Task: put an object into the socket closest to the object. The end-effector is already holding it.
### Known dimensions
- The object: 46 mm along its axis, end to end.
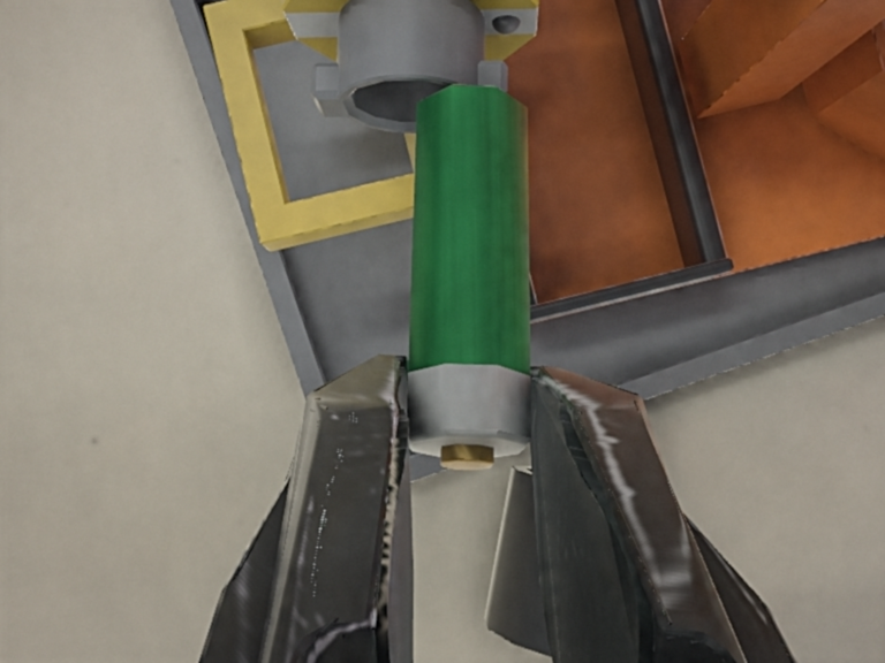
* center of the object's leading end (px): (470, 112)
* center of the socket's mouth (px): (410, 107)
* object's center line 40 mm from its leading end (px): (467, 414)
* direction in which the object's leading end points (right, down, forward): [0.02, -0.95, 0.31]
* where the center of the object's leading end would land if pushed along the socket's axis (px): (470, 95)
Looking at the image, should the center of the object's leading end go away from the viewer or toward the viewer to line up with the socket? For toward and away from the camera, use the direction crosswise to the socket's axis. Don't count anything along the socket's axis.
away
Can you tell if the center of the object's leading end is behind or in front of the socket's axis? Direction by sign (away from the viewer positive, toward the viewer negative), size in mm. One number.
-4.3
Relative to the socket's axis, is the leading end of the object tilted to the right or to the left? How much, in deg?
0°
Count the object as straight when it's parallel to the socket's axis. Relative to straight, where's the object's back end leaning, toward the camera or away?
It's leaning toward the camera.
